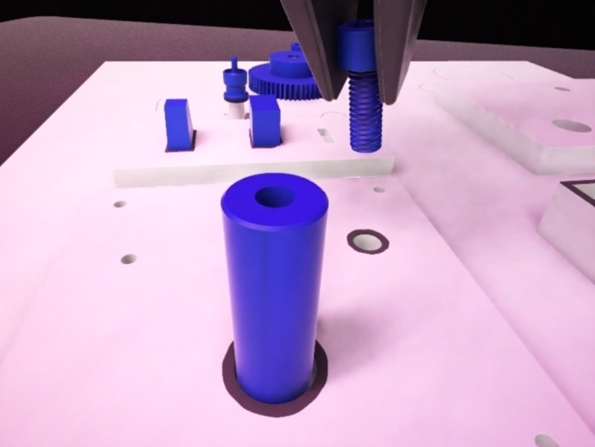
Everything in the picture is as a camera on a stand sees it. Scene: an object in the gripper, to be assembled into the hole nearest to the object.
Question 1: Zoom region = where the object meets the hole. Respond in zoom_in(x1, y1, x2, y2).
zoom_in(210, 0, 570, 360)
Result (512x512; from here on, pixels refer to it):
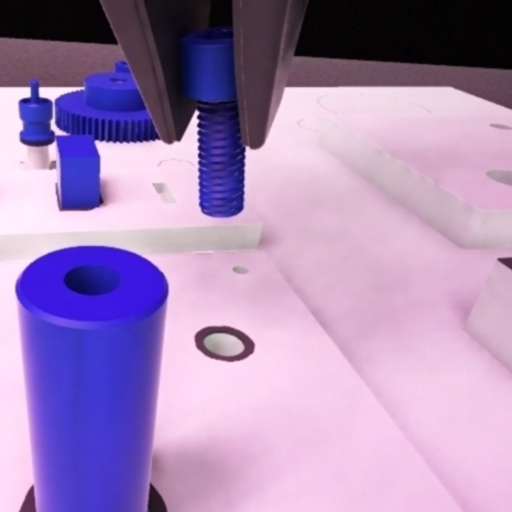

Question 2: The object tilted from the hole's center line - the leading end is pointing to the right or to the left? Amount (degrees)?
right, 7°

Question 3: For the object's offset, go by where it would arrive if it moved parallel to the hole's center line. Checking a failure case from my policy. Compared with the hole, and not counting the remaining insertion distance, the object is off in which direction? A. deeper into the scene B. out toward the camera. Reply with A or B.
B

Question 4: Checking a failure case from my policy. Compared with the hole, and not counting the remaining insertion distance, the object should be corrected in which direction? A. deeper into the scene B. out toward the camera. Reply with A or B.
A

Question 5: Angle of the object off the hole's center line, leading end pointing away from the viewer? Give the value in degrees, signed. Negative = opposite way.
4

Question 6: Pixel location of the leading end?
[221, 207]

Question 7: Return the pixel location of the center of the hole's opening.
[224, 342]

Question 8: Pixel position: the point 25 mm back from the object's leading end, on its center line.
[221, 55]

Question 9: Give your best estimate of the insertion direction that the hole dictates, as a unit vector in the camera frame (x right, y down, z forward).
[-0.04, 0.81, 0.58]

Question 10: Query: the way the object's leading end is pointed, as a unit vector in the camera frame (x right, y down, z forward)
[0.10, 0.79, 0.60]

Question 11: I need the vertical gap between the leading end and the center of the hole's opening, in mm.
30.6 mm

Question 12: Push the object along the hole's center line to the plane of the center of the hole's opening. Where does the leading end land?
[201, 342]

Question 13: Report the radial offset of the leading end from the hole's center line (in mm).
4.9 mm

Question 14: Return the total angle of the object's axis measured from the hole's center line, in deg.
8°
